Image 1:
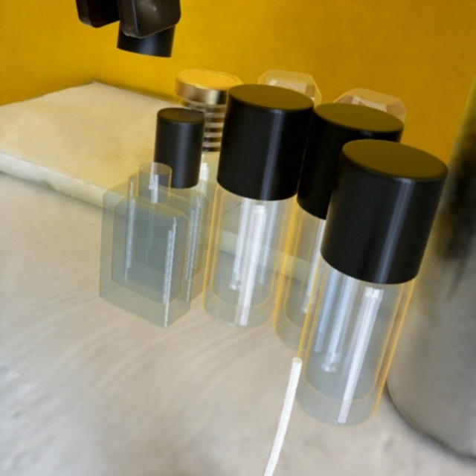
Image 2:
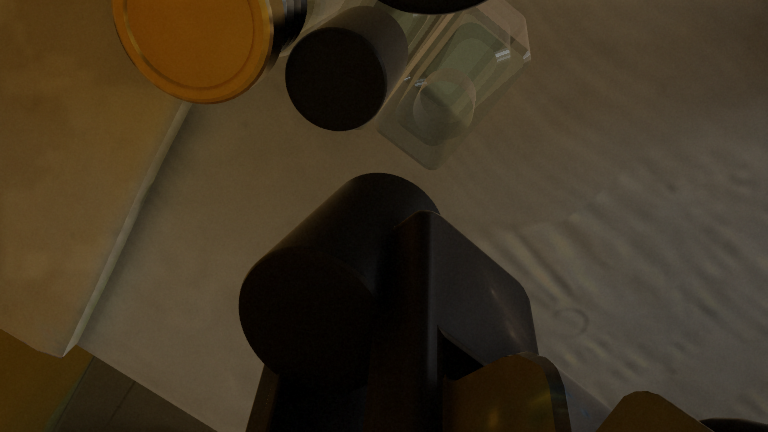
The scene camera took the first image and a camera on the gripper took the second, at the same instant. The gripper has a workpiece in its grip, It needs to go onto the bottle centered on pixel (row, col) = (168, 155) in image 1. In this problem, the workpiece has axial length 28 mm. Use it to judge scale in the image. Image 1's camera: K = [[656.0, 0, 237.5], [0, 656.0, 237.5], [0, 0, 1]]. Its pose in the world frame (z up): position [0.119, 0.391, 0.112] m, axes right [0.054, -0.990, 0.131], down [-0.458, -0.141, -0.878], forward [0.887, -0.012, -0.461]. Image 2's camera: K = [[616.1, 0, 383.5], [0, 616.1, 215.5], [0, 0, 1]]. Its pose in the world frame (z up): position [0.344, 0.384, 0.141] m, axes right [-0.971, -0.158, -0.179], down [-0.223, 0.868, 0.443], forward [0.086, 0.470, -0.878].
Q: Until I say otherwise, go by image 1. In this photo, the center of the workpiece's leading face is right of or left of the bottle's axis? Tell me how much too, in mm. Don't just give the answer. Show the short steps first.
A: Leading end at (144, 52), bottle at (155, 168)
Gap along the axis ≈ 41.6 mm
Pushed straight on, it lands at (137, 162)
Its miss has a component of 18.3 px left
Scale that way ≈ 2.67 px/mm
Offset = 18.3 / 2.67 = 6.9 mm
Answer: 6.9 mm left
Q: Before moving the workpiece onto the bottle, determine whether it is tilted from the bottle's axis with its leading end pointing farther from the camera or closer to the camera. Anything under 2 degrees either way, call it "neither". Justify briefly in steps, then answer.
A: If it were straight, the workpiece would be seen about 77° from end-on
It's seen about 85° from end-on
Its back end leans 85 - 77 = 8° farther from the camera, so its leading end points closer to the camera
Answer: closer
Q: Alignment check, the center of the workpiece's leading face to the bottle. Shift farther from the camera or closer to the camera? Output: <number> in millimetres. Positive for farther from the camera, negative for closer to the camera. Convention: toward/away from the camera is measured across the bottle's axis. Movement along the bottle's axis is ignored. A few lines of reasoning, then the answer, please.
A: Image 1: leading end at (144, 52), bottle at (155, 168)
Image 2: leading end at (384, 232), bottle at (442, 111)
Let g be the gap along the axis, d the offset away from image 1's camera, and s the offset to the right in image 1
s ≈ -6.9 mm
In image 1 it looks 40.2 mm out along the axis: 0.93 g + 0.38 d + 0.01 s = 40.2
In image 2 it looks -2.8 mm across the axis (right is positive): -0.97 d - 0.25 s = -2.8
Solving: g = 41.4 mm, d = 4.7 mm
Answer: -4.7
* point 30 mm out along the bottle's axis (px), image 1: (161, 90)
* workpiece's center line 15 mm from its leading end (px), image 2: (349, 277)
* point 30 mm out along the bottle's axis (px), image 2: (425, 165)
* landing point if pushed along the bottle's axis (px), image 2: (419, 141)
